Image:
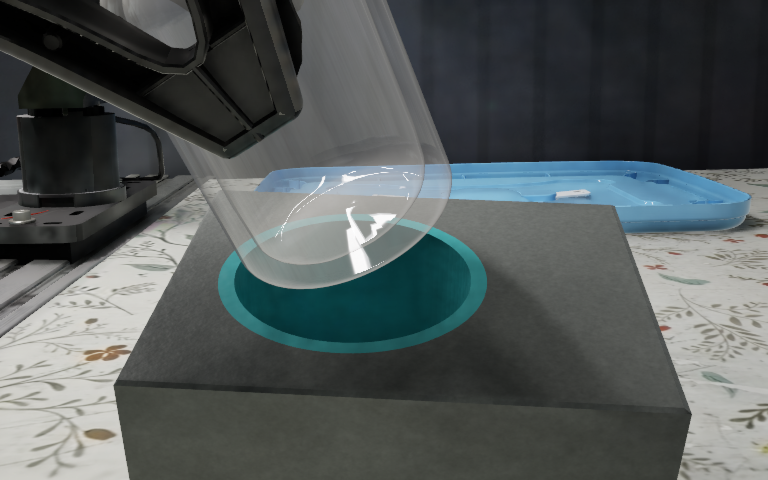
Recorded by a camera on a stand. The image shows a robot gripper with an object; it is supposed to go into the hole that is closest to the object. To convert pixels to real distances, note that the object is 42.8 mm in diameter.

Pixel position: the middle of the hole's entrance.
[353, 274]
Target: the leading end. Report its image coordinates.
[351, 224]
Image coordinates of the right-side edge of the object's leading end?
[451, 190]
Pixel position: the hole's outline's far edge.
[352, 220]
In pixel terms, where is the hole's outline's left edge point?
[234, 275]
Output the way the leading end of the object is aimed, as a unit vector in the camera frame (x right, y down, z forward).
[0.36, 0.78, 0.52]
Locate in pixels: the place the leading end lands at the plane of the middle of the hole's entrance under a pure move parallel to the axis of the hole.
[352, 262]
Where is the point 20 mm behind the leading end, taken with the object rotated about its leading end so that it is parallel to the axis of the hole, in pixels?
[351, 125]
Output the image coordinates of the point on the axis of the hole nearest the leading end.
[352, 236]
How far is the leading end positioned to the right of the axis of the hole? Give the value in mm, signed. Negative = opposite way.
0
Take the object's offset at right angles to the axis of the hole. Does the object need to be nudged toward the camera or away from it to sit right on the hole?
Toward it
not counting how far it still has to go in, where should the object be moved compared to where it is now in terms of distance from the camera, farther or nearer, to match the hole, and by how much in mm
nearer, 5 mm
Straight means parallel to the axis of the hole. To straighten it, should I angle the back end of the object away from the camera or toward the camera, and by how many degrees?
Away from the camera, 5 degrees
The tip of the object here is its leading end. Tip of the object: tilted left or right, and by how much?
Right by 22°
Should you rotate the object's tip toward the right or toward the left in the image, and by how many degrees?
Toward the left, 22°
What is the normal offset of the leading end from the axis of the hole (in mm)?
5 mm
